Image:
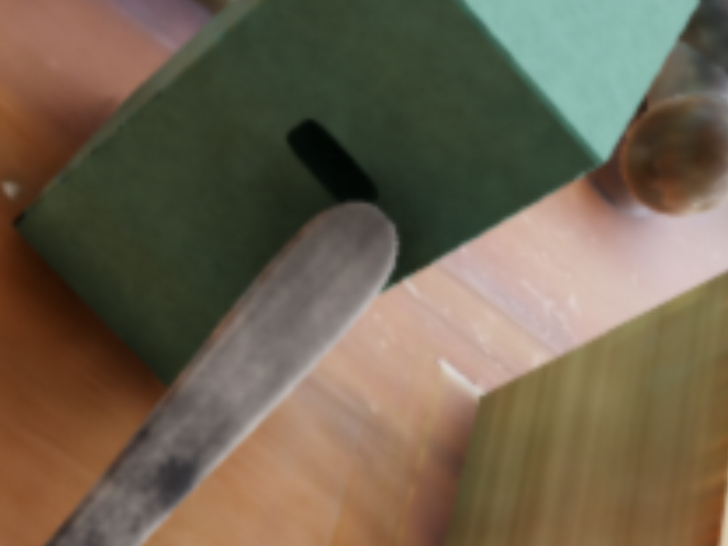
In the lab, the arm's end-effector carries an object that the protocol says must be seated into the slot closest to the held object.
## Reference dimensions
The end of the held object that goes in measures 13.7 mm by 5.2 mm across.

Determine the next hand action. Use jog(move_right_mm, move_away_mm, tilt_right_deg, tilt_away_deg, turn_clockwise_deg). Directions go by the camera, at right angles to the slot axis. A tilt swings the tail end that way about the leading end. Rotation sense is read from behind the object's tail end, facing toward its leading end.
jog(-9.1, -0.4, 5, -19, 1)
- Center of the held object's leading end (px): [377, 217]
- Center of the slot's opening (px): [332, 166]
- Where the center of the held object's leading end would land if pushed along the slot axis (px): [386, 205]
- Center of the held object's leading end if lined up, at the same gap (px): [322, 178]
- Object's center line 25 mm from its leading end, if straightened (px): [302, 325]
